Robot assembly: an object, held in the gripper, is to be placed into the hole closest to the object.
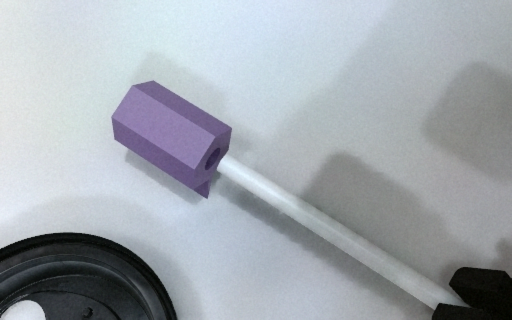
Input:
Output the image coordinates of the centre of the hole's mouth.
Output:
(212, 158)
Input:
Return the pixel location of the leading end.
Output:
(222, 162)
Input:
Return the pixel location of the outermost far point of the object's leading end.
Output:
(224, 163)
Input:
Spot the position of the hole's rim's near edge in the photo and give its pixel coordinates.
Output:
(209, 156)
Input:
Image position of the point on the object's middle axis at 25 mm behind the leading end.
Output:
(278, 198)
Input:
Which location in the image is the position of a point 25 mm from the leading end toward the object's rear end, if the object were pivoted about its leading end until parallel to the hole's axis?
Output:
(279, 197)
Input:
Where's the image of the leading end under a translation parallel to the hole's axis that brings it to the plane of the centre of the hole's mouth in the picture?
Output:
(213, 156)
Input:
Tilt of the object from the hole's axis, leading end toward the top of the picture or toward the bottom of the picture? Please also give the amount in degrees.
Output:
1° up
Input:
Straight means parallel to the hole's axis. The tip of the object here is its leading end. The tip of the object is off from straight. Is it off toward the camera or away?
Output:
toward
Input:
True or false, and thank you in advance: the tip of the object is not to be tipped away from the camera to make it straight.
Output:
False
